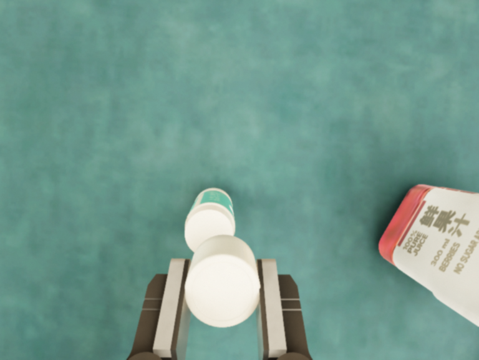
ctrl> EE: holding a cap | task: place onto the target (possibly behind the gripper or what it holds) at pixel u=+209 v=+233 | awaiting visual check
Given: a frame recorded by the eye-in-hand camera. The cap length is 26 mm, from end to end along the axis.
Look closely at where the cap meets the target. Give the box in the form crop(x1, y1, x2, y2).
crop(120, 180, 270, 330)
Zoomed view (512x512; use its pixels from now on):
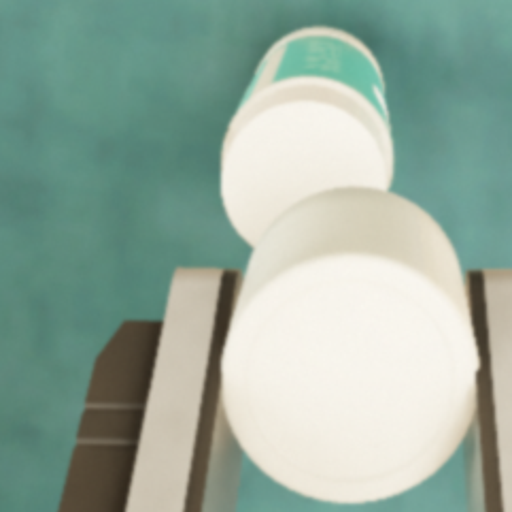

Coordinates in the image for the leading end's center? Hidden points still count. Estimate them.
[353, 292]

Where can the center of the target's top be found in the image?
[304, 183]

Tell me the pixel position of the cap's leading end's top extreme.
[353, 185]

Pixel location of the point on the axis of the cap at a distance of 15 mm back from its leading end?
[351, 340]

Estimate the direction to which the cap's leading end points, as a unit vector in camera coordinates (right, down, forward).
[-0.03, -0.12, 0.99]

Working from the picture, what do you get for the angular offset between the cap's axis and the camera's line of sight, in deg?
19

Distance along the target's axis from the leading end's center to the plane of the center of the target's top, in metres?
Can't tell exactly when looking along the axis: about 0.013 to 0.032 m. A side view would settle it.

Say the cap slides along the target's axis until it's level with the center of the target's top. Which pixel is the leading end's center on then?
[354, 240]

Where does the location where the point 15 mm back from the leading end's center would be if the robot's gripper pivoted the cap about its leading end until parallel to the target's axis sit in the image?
[353, 334]

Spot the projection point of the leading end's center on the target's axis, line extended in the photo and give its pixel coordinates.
[296, 226]

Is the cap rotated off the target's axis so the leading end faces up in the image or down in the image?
Up

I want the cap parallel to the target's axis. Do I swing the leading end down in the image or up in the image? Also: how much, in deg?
2 deg down

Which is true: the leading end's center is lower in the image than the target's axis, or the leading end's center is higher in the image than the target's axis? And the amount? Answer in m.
0.008 m lower

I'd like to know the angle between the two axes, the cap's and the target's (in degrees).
2
